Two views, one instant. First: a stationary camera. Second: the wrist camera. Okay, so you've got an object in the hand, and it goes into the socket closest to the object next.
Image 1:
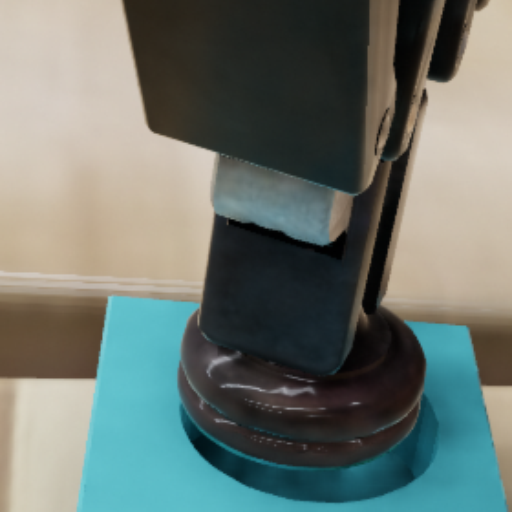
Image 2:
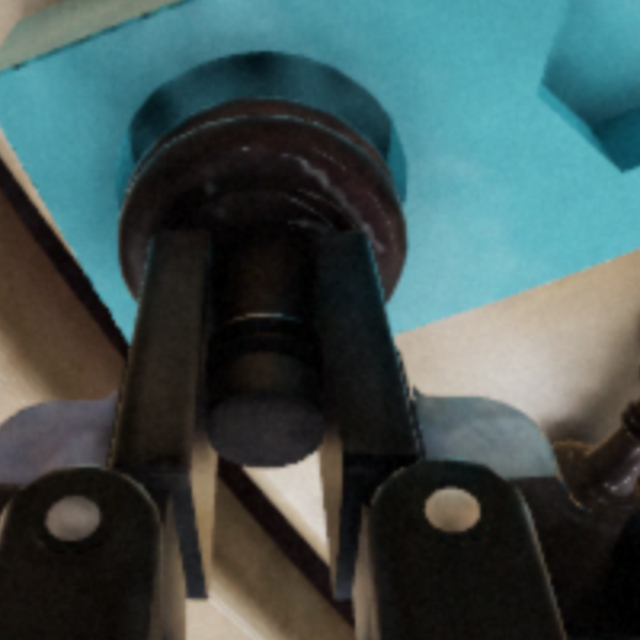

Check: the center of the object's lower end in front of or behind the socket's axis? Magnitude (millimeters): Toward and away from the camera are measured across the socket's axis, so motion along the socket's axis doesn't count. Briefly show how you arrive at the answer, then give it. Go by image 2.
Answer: Image 2: leading end at (261, 215), socket at (261, 190)
Image 1: leading end at (298, 398), socket at (311, 416)
Let g be the gap along the axis, d the offset away from image 2's camera, and s the offset to the right in image 2
s ≈ -0.1 mm
In image 2 it looks 3.4 mm out along the axis: 0.53 g + 0.85 d = 3.4
In image 1 it looks 2.3 mm out along the axis: 0.8 g + 0.13 d - 0.58 s = 2.3
Solving: g = 2.4 mm, d = 2.5 mm
Answer: behind, 2.5 mm
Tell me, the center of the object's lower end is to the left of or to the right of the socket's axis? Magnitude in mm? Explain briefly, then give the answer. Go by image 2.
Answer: Leading end at (261, 215), socket at (261, 190)
Gap along the axis ≈ 2.4 mm
Pushed straight in, it lands at (261, 205)
Its miss has a component of 0.5 px to the left
Scale that way ≈ 7.42 px/mm
Offset = 0.5 / 7.42 = 0.1 mm
Answer: left, 0.1 mm
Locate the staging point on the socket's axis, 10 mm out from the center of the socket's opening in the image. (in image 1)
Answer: (320, 362)
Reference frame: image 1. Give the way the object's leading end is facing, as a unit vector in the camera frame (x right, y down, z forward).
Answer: [-0.19, 0.88, 0.43]
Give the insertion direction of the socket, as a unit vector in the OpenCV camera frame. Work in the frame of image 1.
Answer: [-0.18, 0.88, 0.43]
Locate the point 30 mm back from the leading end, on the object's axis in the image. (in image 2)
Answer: (264, 374)
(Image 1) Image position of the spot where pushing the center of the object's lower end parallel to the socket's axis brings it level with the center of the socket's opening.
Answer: (295, 411)
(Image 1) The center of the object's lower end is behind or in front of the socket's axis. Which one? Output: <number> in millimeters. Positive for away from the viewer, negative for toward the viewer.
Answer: 0.6
